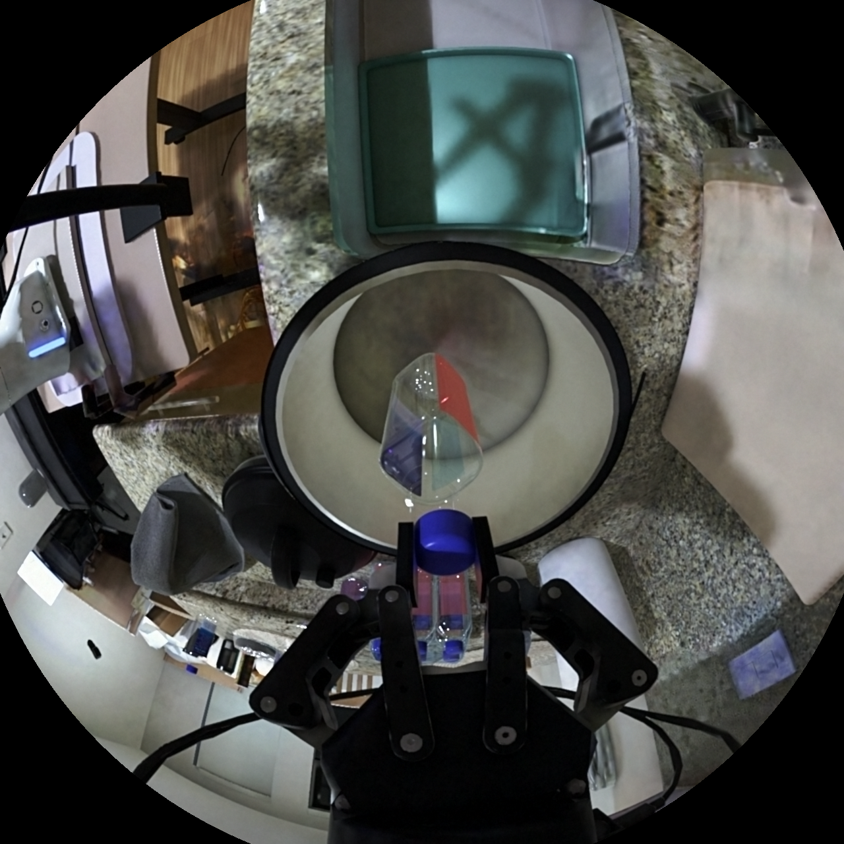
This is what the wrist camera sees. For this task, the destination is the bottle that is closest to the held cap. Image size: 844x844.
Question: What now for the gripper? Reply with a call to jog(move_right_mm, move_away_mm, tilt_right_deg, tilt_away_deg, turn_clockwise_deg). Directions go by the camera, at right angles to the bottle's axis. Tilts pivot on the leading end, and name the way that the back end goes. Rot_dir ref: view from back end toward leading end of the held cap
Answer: jog(-6.0, 7.7, 0, 6, 0)
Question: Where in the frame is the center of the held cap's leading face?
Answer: (444, 530)
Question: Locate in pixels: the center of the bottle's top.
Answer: (432, 516)
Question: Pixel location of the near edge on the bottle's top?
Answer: (431, 500)
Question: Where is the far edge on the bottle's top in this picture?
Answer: (433, 529)
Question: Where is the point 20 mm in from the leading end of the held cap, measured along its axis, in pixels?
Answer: (445, 561)
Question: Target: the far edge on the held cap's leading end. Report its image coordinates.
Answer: (444, 549)
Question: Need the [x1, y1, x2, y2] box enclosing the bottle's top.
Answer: [409, 500, 455, 529]
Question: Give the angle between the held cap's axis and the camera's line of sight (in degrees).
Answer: 47°
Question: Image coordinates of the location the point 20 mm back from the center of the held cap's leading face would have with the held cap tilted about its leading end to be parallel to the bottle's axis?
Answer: (446, 563)
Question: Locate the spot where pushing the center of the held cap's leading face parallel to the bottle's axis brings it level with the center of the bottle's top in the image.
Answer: (443, 506)
